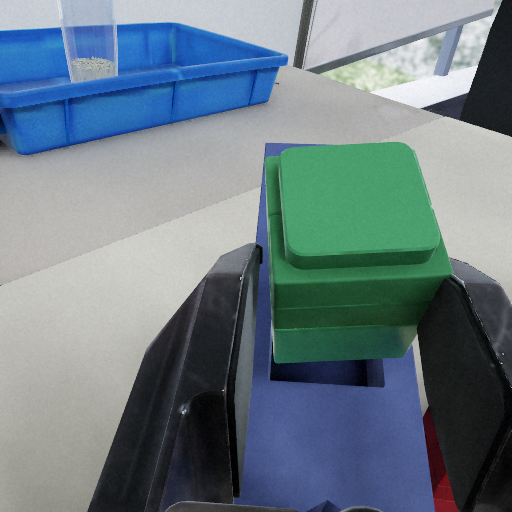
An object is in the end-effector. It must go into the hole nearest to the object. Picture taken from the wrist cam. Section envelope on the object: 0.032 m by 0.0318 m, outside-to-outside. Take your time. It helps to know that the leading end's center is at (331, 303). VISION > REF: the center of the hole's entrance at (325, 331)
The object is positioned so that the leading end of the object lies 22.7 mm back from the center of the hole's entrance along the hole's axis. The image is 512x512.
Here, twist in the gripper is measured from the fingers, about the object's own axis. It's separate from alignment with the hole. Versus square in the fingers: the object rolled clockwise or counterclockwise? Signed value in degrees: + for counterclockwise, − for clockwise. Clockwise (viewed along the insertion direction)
6
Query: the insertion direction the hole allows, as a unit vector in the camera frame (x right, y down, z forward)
[0.03, 0.60, 0.80]
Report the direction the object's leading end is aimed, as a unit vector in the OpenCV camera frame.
[0.04, 0.55, 0.83]
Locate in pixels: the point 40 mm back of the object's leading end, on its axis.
(351, 204)
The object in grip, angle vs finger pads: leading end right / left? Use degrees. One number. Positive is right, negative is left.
0
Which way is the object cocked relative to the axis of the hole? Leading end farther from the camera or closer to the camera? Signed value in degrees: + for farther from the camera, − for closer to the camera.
4
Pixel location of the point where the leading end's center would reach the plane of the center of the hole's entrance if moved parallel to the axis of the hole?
(323, 342)
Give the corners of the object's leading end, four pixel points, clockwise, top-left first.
(267, 255), (381, 250), (405, 357), (274, 364)
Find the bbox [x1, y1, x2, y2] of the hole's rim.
[267, 284, 385, 387]
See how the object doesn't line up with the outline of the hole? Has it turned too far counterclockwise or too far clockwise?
counterclockwise
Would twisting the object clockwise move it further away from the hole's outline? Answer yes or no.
No
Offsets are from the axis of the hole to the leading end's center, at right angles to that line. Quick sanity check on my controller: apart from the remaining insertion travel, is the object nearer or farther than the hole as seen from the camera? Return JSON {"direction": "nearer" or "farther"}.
{"direction": "nearer"}
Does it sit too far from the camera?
No.
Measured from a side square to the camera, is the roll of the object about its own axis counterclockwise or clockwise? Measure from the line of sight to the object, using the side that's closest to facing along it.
counterclockwise
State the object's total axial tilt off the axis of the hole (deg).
4°
